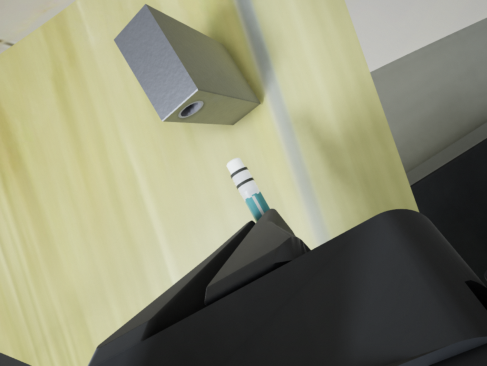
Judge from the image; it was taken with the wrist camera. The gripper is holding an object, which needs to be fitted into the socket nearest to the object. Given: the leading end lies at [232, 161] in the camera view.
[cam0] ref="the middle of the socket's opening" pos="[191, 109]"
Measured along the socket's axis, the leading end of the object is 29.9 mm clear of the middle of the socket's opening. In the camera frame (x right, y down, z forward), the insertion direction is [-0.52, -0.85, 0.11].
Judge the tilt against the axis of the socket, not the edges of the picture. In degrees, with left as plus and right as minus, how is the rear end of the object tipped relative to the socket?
+2°
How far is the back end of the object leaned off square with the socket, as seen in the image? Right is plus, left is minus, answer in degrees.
-2°
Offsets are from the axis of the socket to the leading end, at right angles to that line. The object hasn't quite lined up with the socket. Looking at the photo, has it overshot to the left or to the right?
It has overshot to the right.
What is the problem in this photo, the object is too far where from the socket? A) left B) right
B
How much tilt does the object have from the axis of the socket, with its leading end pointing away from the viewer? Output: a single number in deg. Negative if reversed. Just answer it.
4
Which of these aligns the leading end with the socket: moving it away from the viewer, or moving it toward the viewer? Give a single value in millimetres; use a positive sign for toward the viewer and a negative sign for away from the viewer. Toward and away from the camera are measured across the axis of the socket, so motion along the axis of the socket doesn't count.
-4
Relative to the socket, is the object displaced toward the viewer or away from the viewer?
Toward the viewer
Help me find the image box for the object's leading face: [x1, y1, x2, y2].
[225, 156, 239, 165]
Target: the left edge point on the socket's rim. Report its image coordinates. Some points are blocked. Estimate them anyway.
[181, 115]
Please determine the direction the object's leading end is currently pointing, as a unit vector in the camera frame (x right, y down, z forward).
[-0.48, -0.86, 0.18]
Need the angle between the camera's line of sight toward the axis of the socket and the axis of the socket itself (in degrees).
69 deg
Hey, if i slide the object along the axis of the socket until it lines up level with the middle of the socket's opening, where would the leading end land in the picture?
[196, 102]
